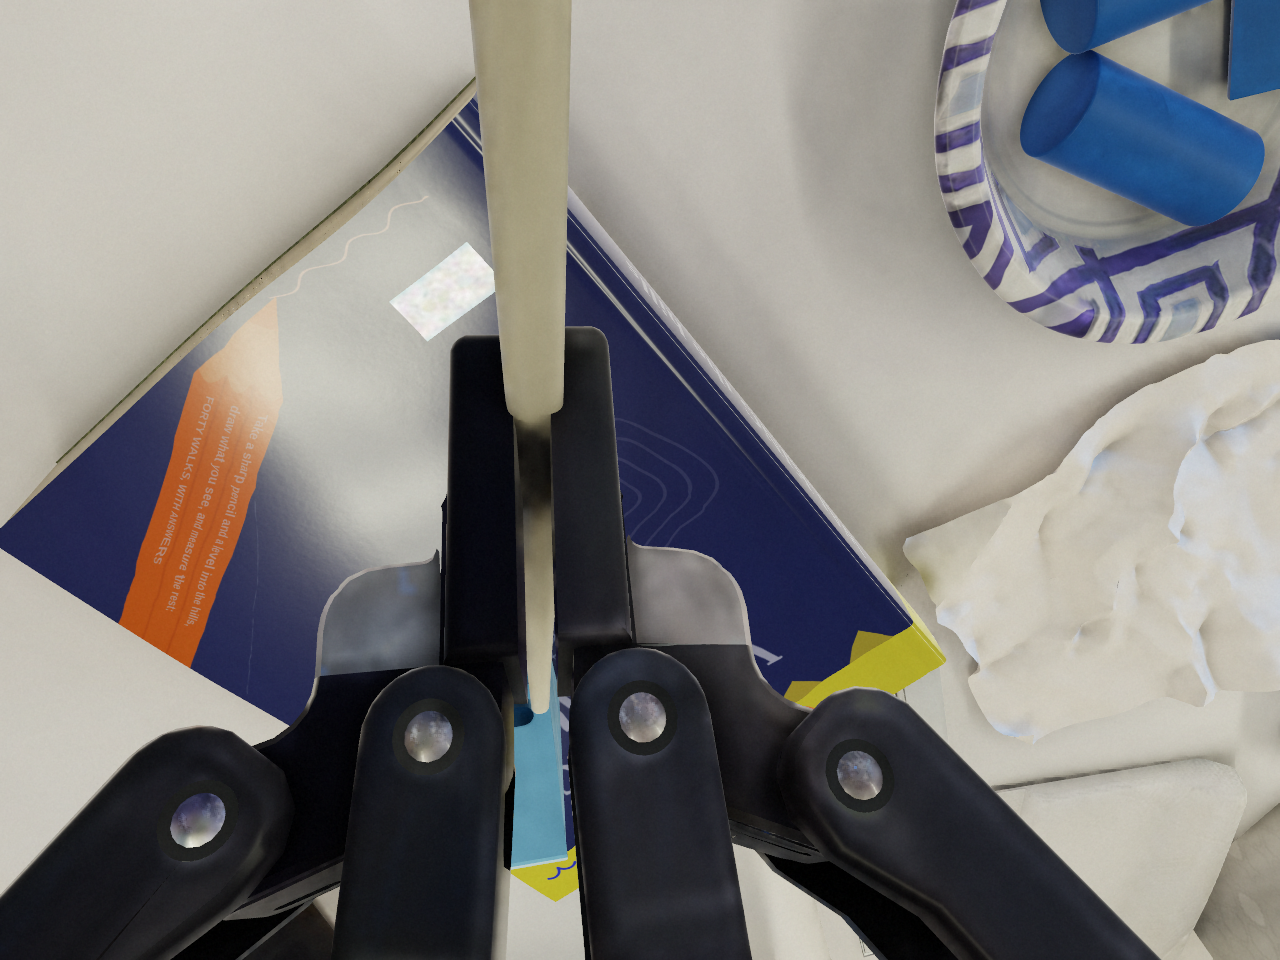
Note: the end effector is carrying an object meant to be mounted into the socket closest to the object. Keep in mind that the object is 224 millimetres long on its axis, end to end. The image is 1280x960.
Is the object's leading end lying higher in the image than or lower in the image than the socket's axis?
lower
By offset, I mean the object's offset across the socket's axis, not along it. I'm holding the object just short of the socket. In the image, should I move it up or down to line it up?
up
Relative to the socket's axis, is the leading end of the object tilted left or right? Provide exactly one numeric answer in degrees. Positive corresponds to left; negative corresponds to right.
0
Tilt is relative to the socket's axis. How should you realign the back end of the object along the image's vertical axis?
Tilt it down
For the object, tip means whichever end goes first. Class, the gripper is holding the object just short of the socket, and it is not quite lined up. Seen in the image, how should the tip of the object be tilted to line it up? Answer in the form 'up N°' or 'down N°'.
up 2°
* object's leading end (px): (540, 707)
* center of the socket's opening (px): (518, 711)
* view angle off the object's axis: 13 deg
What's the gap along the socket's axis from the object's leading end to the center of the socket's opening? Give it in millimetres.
Hard to tell from nearly end-on: probably 12 to 39 mm. A side view would help.
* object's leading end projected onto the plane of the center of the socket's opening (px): (541, 726)
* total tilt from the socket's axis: 2 deg
